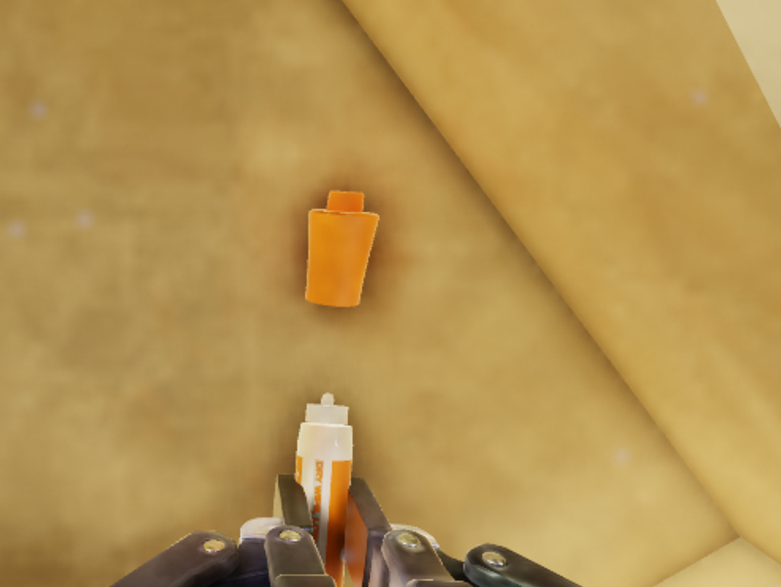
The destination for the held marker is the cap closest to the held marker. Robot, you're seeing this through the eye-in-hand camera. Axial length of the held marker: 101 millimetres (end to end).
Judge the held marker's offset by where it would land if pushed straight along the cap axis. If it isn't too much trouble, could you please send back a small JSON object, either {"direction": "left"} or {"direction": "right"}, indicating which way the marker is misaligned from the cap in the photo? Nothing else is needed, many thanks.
{"direction": "right"}
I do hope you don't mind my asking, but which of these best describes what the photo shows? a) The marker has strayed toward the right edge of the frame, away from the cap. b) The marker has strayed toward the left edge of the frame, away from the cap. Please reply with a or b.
a
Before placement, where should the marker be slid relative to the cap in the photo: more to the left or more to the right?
It should be slid more to the left.
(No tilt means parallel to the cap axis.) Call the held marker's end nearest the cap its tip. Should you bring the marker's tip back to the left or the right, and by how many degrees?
The right, 4°
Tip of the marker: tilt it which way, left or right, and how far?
4° to the right
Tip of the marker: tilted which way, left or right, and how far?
4° to the left
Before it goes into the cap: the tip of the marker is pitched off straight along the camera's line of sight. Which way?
Away from the lens
